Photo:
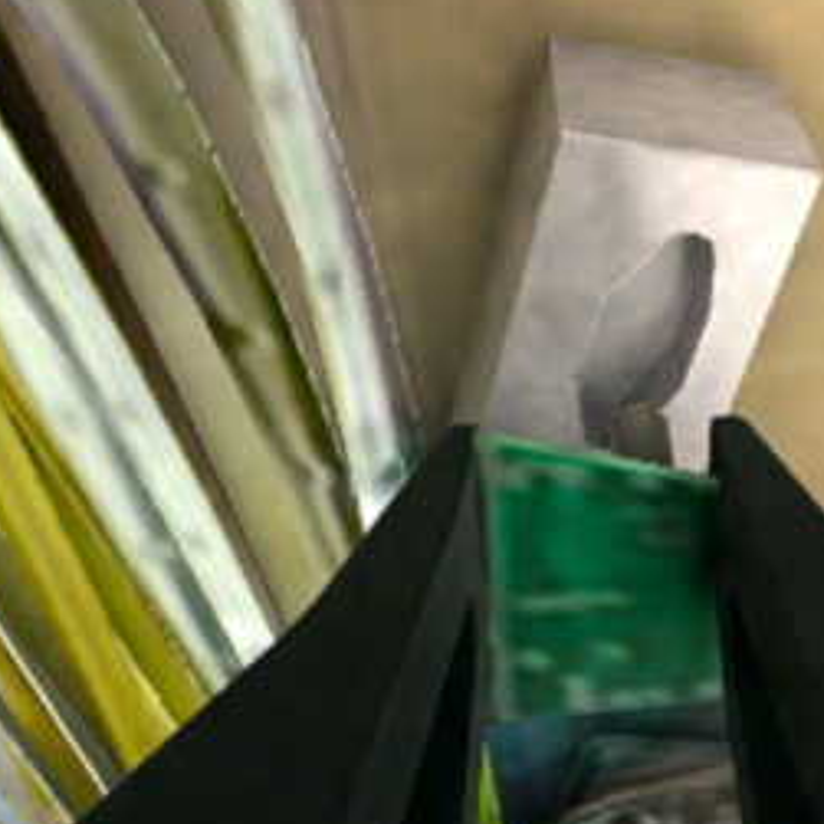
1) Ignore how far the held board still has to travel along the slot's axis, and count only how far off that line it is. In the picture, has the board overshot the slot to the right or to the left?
It has overshot to the left.
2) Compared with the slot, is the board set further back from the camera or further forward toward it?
Further back
